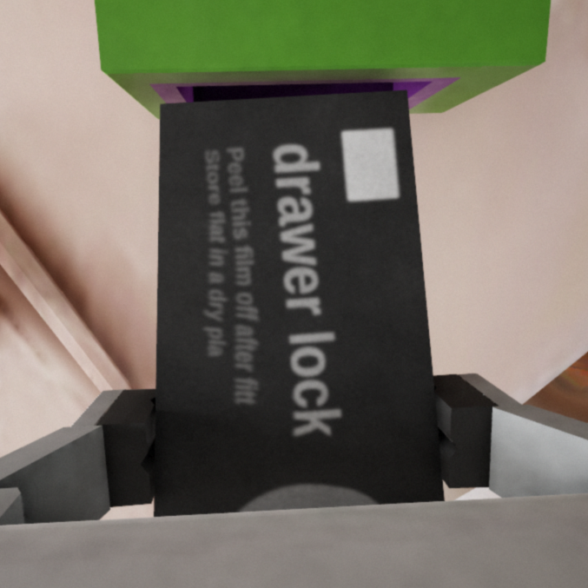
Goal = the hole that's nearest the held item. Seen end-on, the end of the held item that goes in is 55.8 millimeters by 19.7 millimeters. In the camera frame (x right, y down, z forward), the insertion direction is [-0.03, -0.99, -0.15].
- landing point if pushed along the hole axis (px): (280, 88)

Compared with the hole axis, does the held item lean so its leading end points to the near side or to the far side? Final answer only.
far side
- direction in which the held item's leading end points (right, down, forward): [-0.04, -1.00, 0.02]
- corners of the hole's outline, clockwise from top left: (175, 86), (432, 81), (392, 109), (194, 113)

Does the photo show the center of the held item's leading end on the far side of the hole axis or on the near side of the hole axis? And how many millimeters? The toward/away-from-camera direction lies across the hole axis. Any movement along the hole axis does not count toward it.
9.8 mm to the near side
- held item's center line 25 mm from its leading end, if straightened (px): (283, 216)
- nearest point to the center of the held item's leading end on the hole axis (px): (299, 121)

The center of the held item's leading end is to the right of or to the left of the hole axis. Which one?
left

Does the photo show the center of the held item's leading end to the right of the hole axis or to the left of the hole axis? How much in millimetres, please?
4.5 mm left
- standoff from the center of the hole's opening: 5.7 mm
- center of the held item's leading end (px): (281, 113)

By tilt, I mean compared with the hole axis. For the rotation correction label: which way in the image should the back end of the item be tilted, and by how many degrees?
Left, 2°

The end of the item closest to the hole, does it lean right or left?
It leans left.
